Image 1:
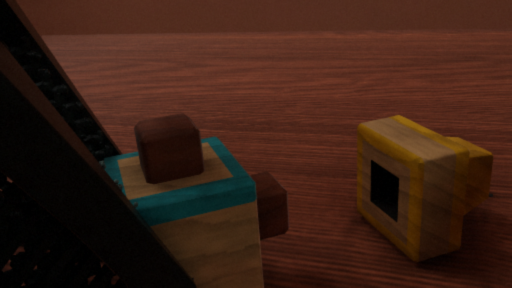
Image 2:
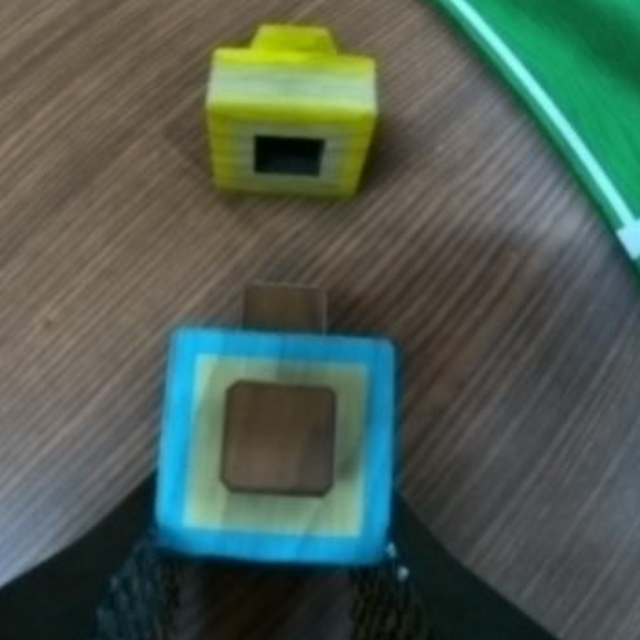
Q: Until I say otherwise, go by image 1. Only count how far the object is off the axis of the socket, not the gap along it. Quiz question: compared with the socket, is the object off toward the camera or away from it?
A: Toward it
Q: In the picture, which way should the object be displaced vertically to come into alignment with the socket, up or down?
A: Down
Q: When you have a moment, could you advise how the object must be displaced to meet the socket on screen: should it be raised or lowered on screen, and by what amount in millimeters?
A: Lowered, 4.1 mm
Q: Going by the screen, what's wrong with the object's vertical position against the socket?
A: It's high
